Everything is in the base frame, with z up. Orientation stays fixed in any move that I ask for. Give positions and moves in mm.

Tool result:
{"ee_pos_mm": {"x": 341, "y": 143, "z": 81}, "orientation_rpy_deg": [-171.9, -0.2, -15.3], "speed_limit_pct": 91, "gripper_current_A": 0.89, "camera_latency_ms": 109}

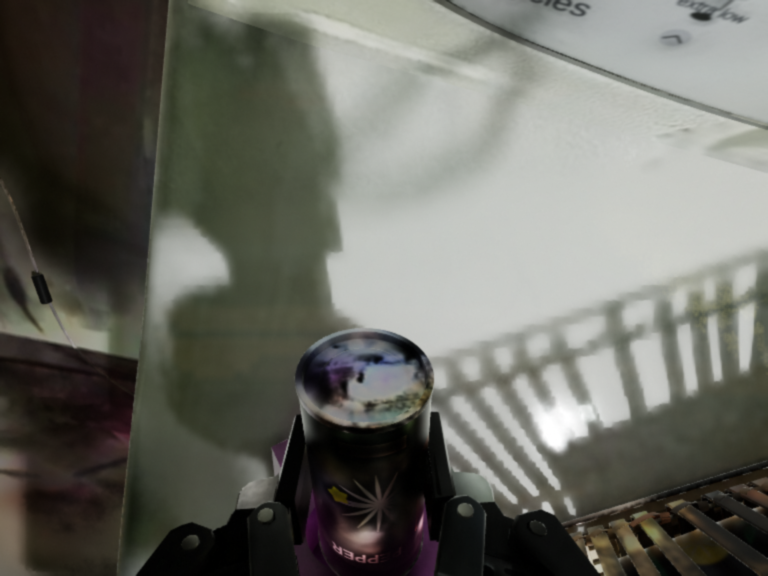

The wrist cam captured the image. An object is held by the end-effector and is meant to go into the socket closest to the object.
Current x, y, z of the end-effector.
{"x": 341, "y": 143, "z": 81}
